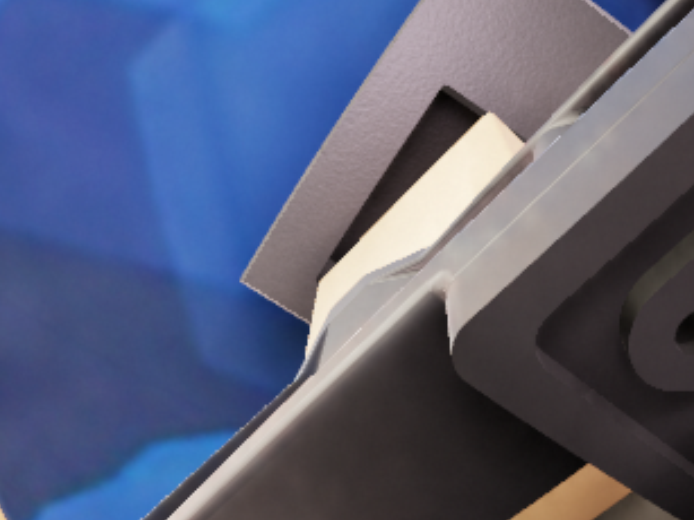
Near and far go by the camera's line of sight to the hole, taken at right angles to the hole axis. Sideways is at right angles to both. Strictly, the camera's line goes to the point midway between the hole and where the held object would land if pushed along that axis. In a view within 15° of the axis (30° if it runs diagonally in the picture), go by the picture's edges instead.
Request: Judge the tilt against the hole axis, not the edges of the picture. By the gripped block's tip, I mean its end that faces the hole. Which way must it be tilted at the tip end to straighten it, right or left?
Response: left
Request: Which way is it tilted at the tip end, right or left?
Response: right
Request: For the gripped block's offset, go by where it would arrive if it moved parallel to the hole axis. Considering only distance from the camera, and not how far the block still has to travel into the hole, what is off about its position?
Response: It is too far from the camera
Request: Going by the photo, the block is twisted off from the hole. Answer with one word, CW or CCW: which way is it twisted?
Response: CW
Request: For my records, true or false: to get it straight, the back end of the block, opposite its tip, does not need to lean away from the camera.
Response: True
